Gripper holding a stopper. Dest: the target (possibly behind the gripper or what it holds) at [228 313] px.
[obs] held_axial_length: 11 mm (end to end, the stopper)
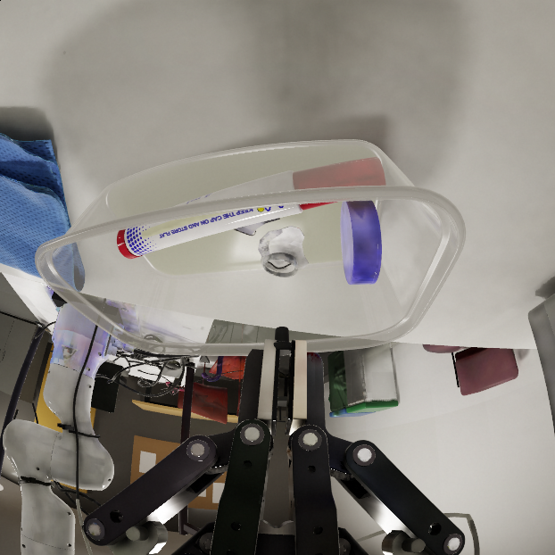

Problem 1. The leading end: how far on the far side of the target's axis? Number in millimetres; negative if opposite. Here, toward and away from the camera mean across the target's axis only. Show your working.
Leading end at (281, 328), target at (228, 313)
Gap along the axis ≈ 2.6 mm
Pushed straight in, it lands at (281, 323)
Its miss has a component of 6.7 px further from the camera
Scale that way ≈ 1.03 px/mm
Offset = 6.7 / 1.03 = 6.5 mm
Final answer: 6.5

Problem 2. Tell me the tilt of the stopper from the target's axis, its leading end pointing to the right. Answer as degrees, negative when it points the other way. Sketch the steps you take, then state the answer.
Leading end at (281, 328)
10 mm back along its center line: (282, 350)
If it were straight, that would be at (281, 350)
The difference has a component of 0.2 px to the right
At about 2.38 px/mm, that's 0.2 / 2.38 = 0.1 mm
Its back end leans asin(0.1 / 10) = 1° that way, so its leading end points to the left
Final answer: -1

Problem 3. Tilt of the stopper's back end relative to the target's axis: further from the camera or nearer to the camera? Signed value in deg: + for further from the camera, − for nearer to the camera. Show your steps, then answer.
Leading end at (281, 328)
10 mm back along its center line: (282, 350)
If it were straight, that would be at (281, 350)
The difference has a component of 0.0 px further from the camera
At about 0.83 px/mm, that's 0.0 / 0.83 = 0.0 mm
Its back end leans asin(0.0 / 10) = 0° that way
Final answer: 0

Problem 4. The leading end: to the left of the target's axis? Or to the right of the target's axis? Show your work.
Leading end at (281, 328), target at (228, 313)
Gap along the axis ≈ 2.6 mm
Pushed straight in, it lands at (281, 323)
Its miss has a component of 54.0 px to the right
Scale that way ≈ 2.35 px/mm
Offset = 54.0 / 2.35 = 23.0 mm
Final answer: right
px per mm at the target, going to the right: 2.4
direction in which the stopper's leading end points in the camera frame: [0.00, -0.83, 0.56]
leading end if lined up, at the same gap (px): (228, 318)
